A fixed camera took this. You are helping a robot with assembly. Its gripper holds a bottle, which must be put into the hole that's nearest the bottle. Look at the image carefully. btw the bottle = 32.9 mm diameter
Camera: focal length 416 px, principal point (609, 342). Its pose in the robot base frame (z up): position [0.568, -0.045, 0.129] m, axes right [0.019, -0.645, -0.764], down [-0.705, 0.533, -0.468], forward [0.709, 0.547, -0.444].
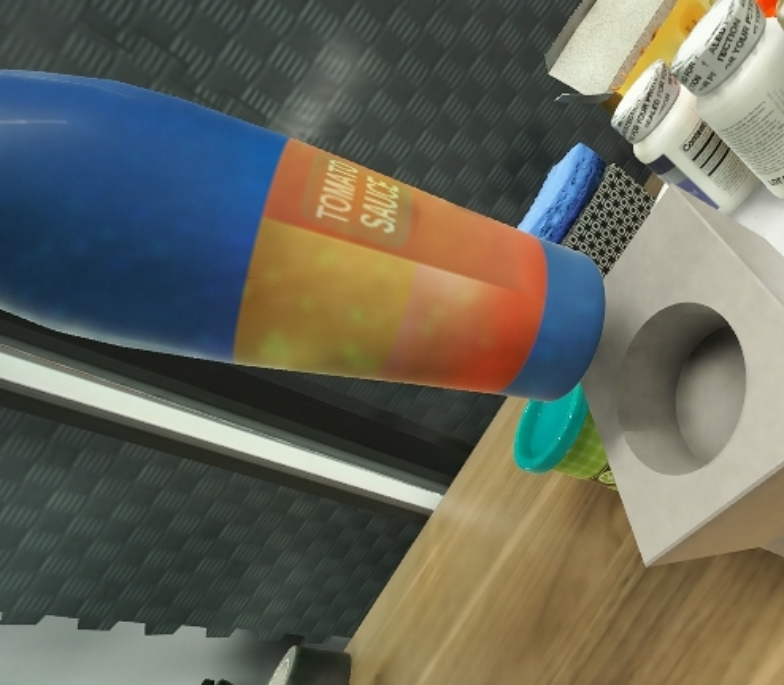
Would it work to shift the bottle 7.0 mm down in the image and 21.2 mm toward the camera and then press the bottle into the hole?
Yes. It's already straight, so go ahead.
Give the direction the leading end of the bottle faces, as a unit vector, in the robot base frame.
[0.31, -0.07, -0.95]
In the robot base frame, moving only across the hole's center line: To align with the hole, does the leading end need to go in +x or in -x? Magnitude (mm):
-x, 18.5 mm
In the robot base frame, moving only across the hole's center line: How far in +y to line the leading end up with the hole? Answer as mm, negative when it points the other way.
-11.6
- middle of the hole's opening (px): (671, 385)
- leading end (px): (562, 327)
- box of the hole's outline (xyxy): [616, 302, 745, 475]
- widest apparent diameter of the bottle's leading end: 151 px
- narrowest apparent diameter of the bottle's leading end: 77 px
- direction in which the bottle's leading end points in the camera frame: [0.77, 0.19, 0.60]
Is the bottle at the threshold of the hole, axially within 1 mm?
no
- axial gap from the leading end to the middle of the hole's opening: 14.8 mm
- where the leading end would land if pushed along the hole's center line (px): (615, 340)
